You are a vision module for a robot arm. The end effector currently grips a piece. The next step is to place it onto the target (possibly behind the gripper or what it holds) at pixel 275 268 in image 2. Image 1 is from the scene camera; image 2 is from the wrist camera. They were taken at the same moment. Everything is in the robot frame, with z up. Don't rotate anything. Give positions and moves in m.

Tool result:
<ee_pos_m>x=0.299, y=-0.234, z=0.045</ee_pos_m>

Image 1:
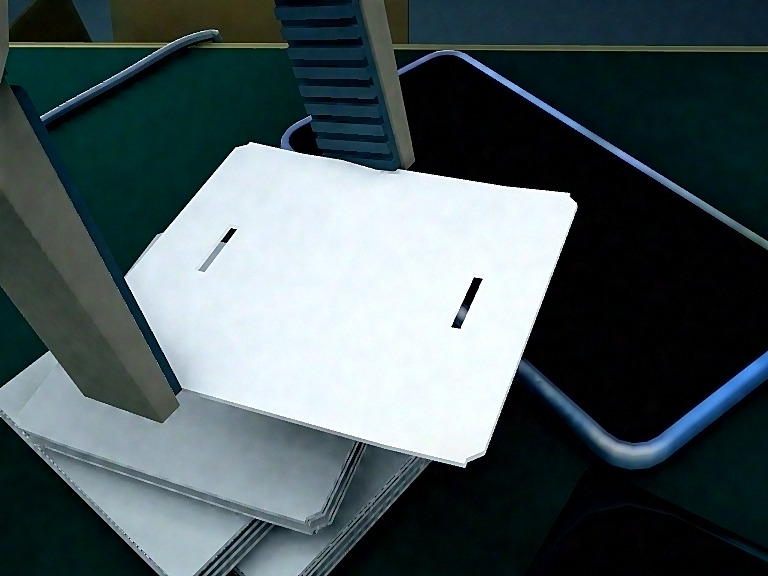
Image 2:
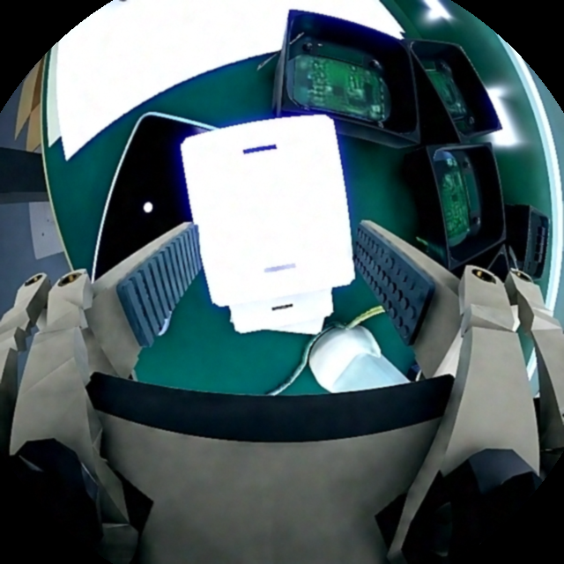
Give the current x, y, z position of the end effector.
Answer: x=0.299, y=-0.234, z=0.045
